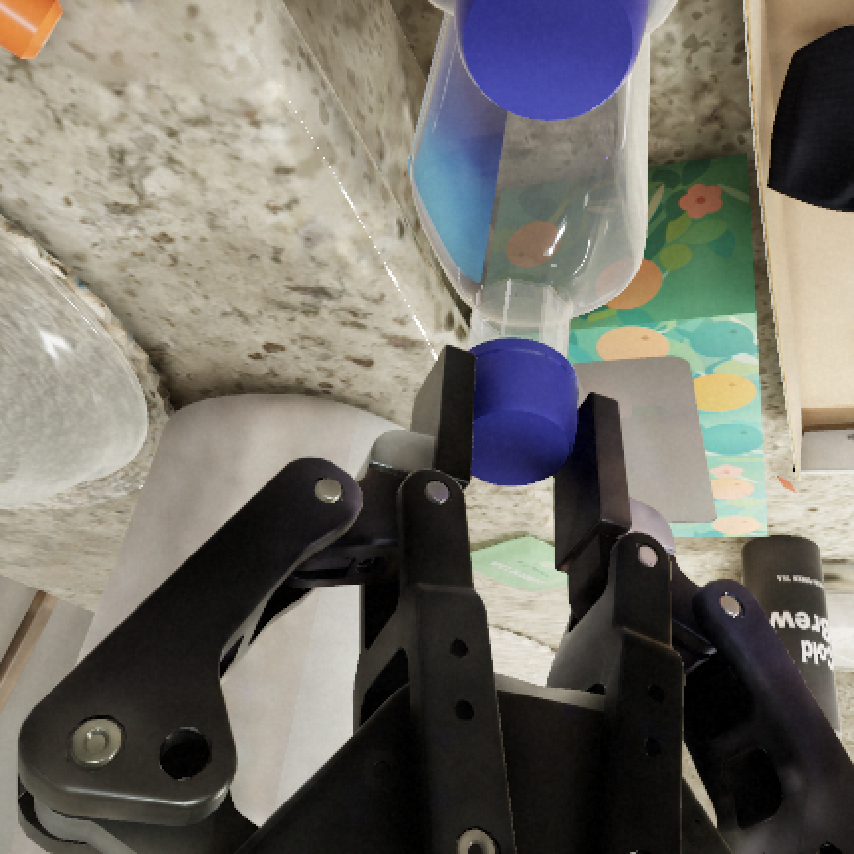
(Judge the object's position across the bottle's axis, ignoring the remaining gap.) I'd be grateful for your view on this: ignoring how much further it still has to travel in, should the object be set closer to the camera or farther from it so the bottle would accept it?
farther
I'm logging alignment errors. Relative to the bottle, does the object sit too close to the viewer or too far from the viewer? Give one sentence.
It sits too close to the viewer.
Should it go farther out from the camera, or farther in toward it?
Farther out from the camera, 2.2 mm.
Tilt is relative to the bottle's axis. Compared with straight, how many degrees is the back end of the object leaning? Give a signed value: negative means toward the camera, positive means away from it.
-15.6°
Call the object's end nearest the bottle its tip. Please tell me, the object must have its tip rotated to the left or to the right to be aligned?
To the right.
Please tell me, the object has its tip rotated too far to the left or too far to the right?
Too far to the left.
